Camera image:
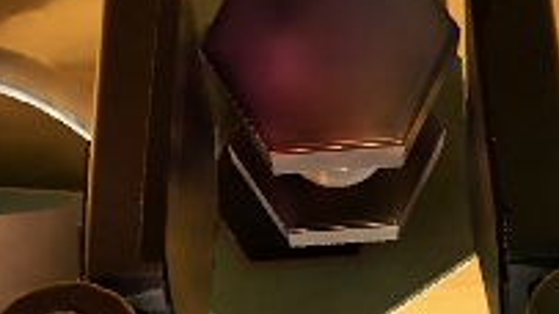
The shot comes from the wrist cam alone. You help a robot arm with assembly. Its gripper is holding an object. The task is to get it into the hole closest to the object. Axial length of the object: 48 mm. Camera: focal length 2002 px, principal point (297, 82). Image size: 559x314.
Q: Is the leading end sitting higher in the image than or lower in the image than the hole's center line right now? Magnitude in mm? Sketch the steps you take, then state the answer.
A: Leading end at (338, 155), hole at (298, 166)
Gap along the axis ≈ 3.3 mm
Pushed straight in, it lands at (338, 159)
Its miss has a component of 6.9 px up in the image
Scale that way ≈ 8.97 px/mm
Offset = 6.9 / 8.97 = 0.8 mm
Answer: Higher, 0.8 mm
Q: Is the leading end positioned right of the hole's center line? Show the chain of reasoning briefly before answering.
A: Leading end at (338, 155), hole at (298, 166)
Gap along the axis ≈ 3.3 mm
Pushed straight in, it lands at (338, 159)
Its miss has a component of 39.9 px right
Scale that way ≈ 9.02 px/mm
Offset = 39.9 / 9.02 = 4.4 mm
Answer: Yes
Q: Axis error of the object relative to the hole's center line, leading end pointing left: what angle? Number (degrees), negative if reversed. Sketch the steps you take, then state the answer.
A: Leading end at (338, 155)
30 mm back along its center line: (333, 88)
If it were straight, that would be at (335, 118)
The difference has a component of 2.5 px left
At about 10.58 px/mm, that's 2.5 / 10.58 = 0.2 mm
Its tail end leans asin(0.2 / 30) = 0° that way
Answer: 0
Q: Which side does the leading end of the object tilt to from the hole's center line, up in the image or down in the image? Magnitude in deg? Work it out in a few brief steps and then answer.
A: Leading end at (338, 155)
30 mm back along its center line: (333, 88)
If it were straight, that would be at (335, 118)
The difference has a component of 30.5 px up in the image
At about 10.47 px/mm, that's 30.5 / 10.47 = 2.9 mm
Its tail end leans asin(2.9 / 30) = 6° that way, so its leading end points down in the image
Answer: Down, 6°
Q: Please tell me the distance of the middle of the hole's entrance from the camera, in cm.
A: 22.2 cm
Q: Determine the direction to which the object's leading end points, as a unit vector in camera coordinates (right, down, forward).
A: [0.04, 0.25, 0.97]
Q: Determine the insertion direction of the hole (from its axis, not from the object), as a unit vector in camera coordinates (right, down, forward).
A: [0.03, 0.15, 0.99]
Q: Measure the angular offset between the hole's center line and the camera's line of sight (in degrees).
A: 7°
